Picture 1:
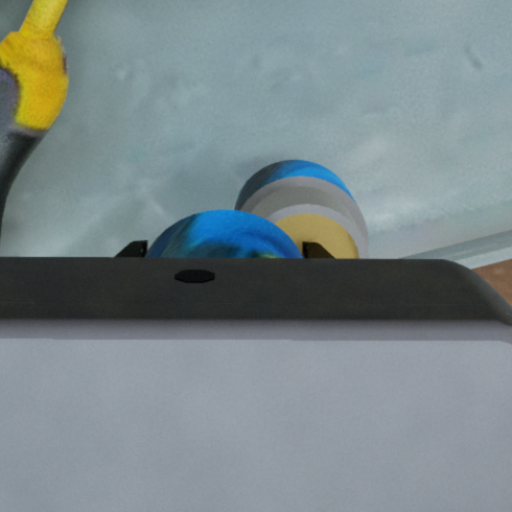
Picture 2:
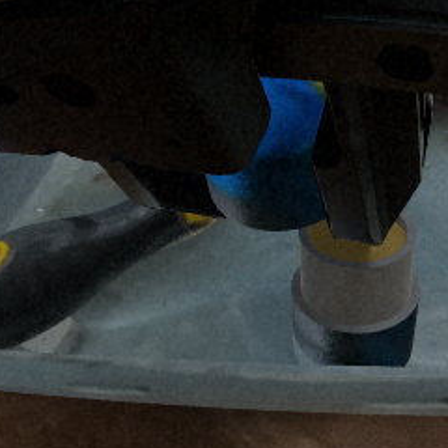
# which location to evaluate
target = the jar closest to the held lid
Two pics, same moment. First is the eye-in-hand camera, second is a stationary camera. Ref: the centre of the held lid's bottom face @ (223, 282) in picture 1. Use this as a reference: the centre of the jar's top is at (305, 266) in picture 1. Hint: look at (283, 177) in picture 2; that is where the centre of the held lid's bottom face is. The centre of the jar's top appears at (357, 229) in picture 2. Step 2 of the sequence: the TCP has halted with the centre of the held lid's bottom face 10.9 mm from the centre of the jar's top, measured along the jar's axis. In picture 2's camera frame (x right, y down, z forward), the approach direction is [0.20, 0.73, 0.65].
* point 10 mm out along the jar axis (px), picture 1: (309, 281)
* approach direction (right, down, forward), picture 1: [-0.01, -0.17, 0.99]
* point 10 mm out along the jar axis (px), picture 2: (357, 192)
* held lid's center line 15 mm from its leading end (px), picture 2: (273, 126)
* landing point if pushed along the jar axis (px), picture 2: (286, 217)
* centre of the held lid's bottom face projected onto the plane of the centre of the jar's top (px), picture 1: (224, 265)
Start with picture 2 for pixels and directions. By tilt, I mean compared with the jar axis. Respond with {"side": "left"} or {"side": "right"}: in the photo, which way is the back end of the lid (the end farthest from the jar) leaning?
{"side": "left"}
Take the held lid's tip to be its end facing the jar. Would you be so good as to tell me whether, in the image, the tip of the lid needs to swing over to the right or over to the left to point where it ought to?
It needs to swing 3° over to the left.
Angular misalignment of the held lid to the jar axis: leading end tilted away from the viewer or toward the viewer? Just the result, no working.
away
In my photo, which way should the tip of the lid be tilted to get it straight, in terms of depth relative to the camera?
Toward the camera
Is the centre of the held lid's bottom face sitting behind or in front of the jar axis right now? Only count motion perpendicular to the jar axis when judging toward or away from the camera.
behind
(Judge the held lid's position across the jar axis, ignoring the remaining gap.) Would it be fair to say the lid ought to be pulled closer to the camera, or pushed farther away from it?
pulled
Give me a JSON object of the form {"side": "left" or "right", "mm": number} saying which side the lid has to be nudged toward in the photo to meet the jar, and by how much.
{"side": "right", "mm": 16}
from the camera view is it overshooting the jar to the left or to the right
to the left
